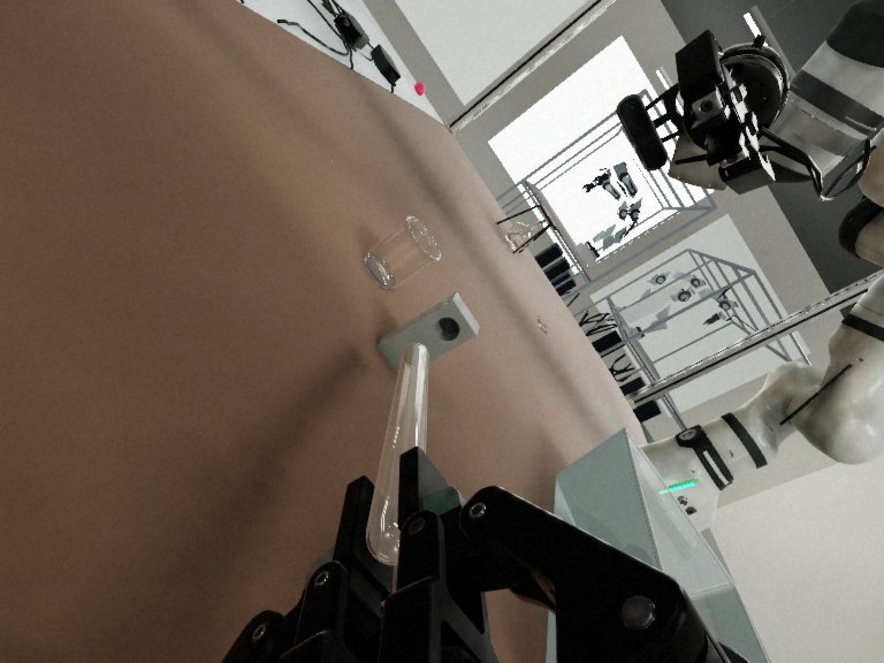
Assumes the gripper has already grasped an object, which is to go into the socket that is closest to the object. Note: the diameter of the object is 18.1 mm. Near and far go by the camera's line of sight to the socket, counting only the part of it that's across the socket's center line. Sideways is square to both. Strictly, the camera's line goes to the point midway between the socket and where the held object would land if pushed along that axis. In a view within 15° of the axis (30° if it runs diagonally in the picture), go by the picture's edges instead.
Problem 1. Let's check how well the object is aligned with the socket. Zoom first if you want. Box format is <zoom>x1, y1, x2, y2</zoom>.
<zoom>360, 300, 480, 420</zoom>
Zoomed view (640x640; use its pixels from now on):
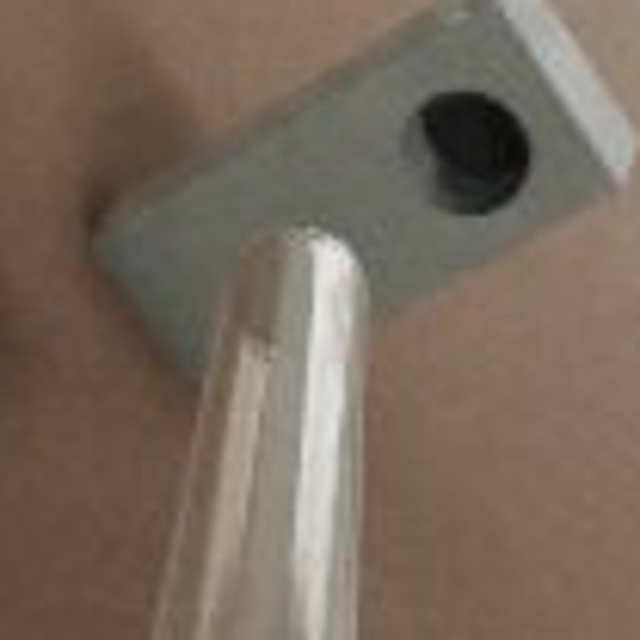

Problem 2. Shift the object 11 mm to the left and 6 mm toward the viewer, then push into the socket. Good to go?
No. That move goes the wrong way. Swing the object's rear end 8° to the left and 10° away from the viewer, pivoting on its leading end. Move the object 11 mm to the right and 6 mm toward the viewer. Then push it straight in.

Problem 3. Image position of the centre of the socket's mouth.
(464, 154)

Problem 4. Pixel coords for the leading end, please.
(295, 294)

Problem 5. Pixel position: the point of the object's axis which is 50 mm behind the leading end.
(277, 448)

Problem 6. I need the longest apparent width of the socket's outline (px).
133 px

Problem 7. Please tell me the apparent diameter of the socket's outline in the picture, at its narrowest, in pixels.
122 px

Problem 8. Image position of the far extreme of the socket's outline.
(435, 207)

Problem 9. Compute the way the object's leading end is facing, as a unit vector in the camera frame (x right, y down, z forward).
[-0.02, -0.28, 0.96]

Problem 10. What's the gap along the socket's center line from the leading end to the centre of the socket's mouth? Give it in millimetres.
53 mm

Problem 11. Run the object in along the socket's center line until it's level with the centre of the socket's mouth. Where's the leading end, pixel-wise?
(381, 149)

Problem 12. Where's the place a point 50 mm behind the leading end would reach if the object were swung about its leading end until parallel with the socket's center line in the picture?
(183, 482)

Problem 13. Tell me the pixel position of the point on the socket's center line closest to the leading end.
(390, 301)
